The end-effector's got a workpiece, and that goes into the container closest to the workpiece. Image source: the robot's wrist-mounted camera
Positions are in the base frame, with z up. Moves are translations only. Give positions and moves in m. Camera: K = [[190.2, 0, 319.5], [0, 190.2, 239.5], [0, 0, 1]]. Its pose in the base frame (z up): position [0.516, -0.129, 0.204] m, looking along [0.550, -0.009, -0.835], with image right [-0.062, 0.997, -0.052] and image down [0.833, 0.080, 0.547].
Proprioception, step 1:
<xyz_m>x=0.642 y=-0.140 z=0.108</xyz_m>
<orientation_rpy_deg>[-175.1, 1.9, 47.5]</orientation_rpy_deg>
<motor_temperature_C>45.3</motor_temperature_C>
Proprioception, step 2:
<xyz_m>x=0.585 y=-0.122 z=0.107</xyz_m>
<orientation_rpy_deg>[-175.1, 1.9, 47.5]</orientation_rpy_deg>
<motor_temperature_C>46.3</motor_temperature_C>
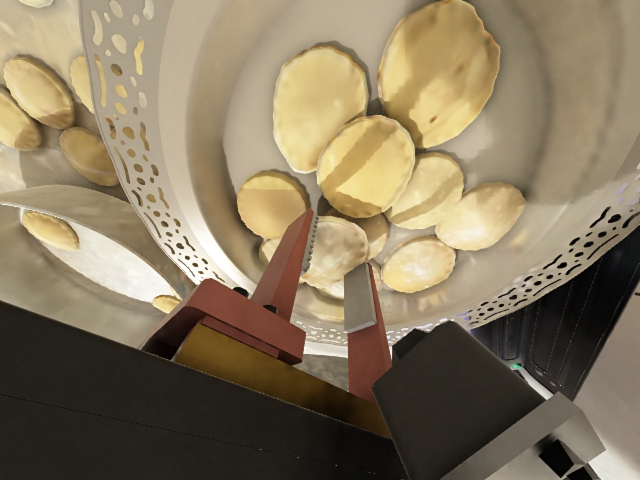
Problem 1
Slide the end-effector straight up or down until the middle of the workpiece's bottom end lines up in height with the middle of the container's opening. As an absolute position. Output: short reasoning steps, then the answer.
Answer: Now at x=0.585 y=-0.122 z=0.107
Move by x=0.000 y=0.000 z=-0.006
x: 0.585 + 0.000 = 0.585
y: -0.122 + 0.000 = -0.122
z: 0.107 - 0.006 = 0.101
Final answer: x=0.585 y=-0.122 z=0.101

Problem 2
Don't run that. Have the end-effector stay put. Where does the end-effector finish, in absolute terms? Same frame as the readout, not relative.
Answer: x=0.585 y=-0.122 z=0.107
